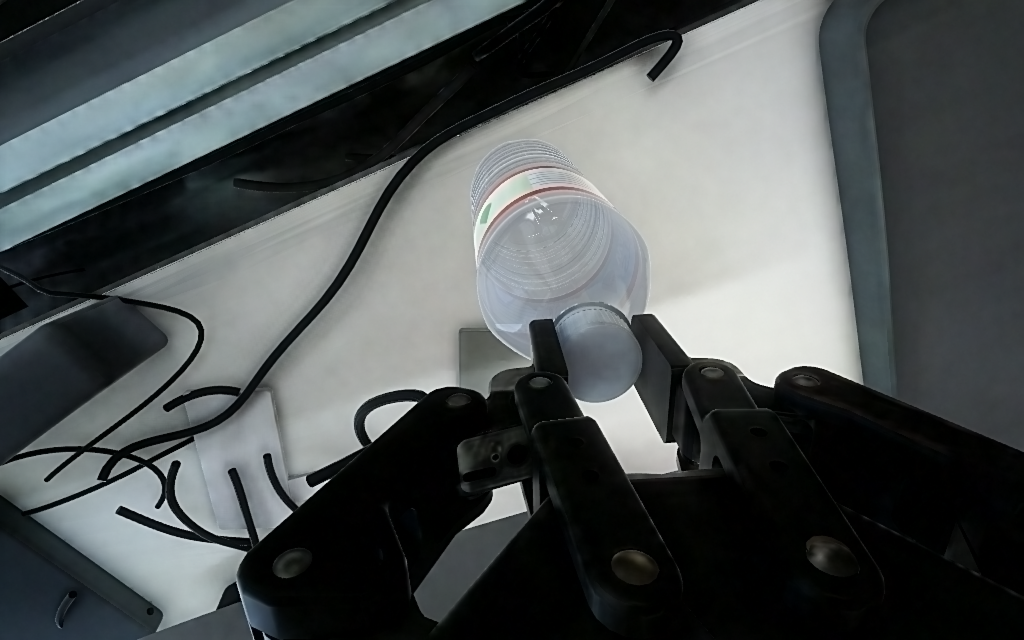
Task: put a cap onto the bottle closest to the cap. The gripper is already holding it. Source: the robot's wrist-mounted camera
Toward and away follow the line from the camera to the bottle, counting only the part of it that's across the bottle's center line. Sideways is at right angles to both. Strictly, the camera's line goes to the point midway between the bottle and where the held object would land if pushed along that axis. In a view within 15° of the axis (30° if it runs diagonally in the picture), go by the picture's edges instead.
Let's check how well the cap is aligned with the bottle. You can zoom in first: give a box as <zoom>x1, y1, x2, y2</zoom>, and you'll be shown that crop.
<zoom>500, 250, 650, 400</zoom>
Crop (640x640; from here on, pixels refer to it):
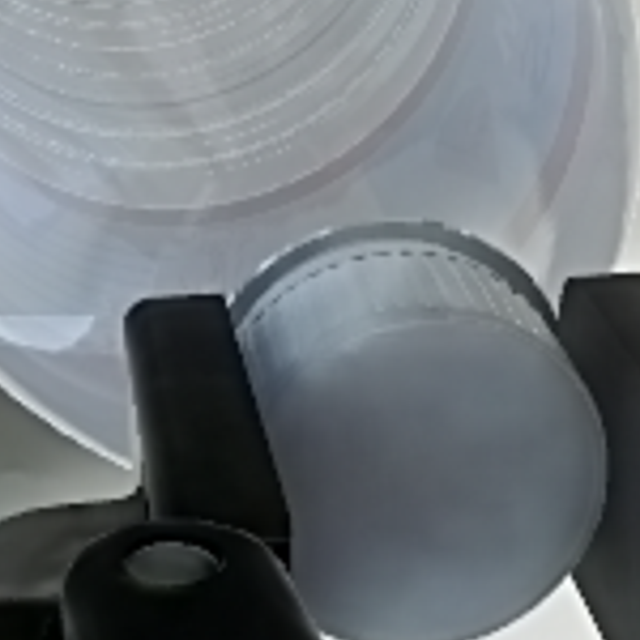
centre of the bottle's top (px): (351, 321)
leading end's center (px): (380, 393)
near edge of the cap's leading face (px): (309, 232)
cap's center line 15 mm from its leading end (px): (418, 482)
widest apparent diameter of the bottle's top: 315 px
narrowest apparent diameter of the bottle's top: 271 px
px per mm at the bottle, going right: 13.3
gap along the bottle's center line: 8.5 mm
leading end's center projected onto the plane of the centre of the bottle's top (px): (356, 339)
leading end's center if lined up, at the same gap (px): (374, 374)
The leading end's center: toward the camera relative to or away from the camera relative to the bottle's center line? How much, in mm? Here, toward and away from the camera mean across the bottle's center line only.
away, 1.7 mm
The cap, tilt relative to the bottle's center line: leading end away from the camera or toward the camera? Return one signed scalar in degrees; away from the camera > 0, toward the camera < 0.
+6
